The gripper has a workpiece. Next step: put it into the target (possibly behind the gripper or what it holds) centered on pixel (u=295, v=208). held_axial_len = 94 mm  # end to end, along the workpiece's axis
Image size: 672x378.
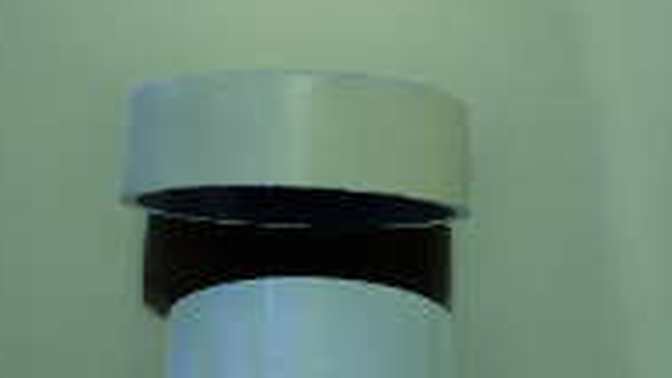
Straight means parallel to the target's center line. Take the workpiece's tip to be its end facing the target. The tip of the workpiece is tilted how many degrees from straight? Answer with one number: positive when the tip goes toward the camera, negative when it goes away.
-13°
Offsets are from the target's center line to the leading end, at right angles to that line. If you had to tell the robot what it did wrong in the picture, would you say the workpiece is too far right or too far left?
I'd say it's too far right.
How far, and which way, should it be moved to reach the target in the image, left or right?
2.2 mm left
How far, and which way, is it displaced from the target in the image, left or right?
2.2 mm right
